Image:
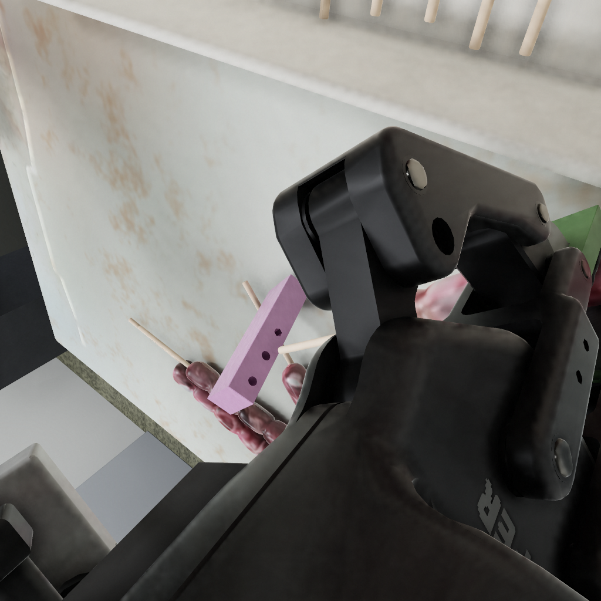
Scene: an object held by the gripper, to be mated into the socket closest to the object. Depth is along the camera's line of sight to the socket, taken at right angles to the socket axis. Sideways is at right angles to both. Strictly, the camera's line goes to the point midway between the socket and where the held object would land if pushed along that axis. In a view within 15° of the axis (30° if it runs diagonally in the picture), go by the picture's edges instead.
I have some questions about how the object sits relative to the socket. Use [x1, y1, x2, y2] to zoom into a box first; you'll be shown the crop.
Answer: [230, 290, 330, 390]
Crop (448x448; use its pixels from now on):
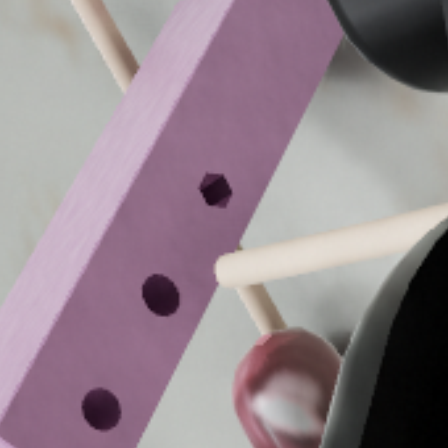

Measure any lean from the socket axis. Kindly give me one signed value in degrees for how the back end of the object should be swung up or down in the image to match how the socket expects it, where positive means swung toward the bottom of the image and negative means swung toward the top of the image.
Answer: -10°

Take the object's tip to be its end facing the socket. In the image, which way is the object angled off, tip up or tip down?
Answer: Tip up

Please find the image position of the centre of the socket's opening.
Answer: (161, 295)

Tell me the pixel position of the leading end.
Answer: (225, 272)

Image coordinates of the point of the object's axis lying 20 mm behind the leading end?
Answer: (333, 245)

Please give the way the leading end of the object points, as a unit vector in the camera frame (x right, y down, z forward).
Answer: [-0.65, 0.23, 0.73]

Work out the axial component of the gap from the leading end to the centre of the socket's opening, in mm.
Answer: 15.1

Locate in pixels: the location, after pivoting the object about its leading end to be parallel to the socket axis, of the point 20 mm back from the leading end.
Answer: (315, 219)

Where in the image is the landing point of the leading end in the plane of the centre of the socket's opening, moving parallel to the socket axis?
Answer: (164, 308)
